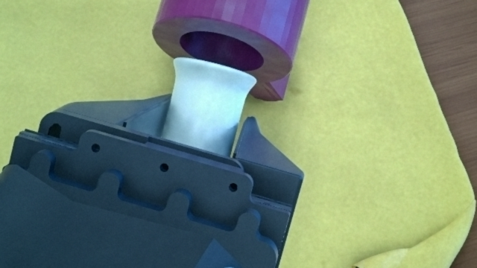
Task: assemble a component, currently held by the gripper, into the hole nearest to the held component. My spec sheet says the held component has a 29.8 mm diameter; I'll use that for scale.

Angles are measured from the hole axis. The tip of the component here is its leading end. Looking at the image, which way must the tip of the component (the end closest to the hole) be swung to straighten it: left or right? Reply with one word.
right

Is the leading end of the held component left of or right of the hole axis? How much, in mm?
left, 0.3 mm

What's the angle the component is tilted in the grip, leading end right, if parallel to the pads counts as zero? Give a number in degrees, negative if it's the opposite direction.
-2

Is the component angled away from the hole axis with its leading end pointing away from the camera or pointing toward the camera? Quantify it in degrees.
toward, 15 degrees

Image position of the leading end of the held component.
[215, 68]

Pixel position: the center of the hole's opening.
[221, 51]

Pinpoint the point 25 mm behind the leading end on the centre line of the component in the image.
[198, 137]

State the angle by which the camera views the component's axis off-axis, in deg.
83 degrees

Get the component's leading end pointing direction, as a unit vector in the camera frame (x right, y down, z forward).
[0.24, -0.97, 0.07]

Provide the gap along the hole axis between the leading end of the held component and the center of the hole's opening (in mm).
6.4 mm

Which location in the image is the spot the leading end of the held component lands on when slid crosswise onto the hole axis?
[216, 68]

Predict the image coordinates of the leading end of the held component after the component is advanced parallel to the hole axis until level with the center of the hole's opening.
[220, 51]
